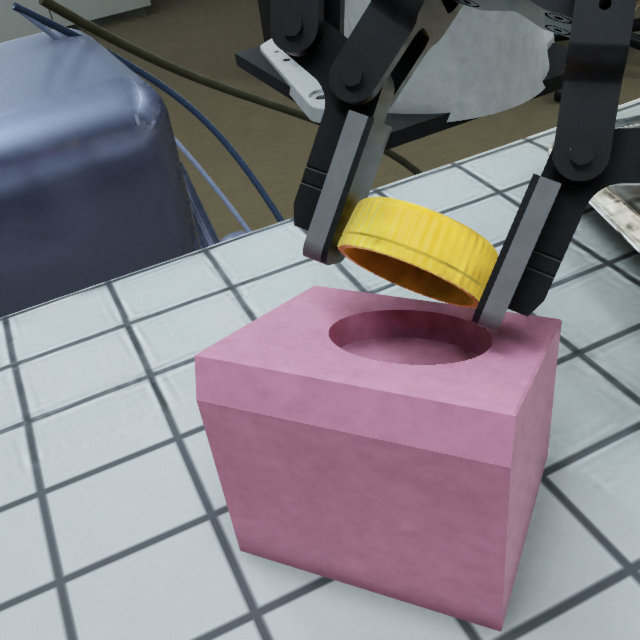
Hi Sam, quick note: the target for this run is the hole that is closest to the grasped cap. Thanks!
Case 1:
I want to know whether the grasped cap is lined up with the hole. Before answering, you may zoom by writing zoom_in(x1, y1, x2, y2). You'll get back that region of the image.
zoom_in(280, 120, 560, 400)
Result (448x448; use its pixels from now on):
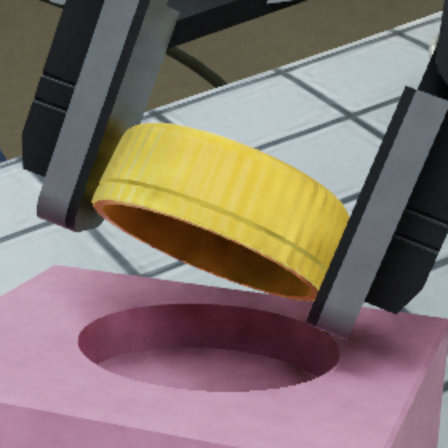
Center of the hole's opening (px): (207, 343)
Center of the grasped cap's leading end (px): (205, 251)
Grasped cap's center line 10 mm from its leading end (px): (229, 194)
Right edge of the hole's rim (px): (339, 350)
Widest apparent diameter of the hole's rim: 263 px
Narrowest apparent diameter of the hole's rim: 87 px
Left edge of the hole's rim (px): (78, 336)
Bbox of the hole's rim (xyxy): [77, 303, 340, 391]
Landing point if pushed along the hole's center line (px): (200, 343)
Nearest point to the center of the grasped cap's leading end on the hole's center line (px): (212, 251)
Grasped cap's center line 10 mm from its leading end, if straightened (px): (208, 189)
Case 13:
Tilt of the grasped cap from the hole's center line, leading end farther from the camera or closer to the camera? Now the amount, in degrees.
Closer, 25.3°
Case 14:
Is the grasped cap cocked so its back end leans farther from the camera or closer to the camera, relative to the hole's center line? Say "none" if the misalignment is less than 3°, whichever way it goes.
Farther
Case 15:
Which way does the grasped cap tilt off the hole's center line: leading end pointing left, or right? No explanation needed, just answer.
Left
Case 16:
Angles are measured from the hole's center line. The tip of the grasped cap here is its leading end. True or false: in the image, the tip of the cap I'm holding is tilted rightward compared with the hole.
False
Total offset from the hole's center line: 1.2 mm
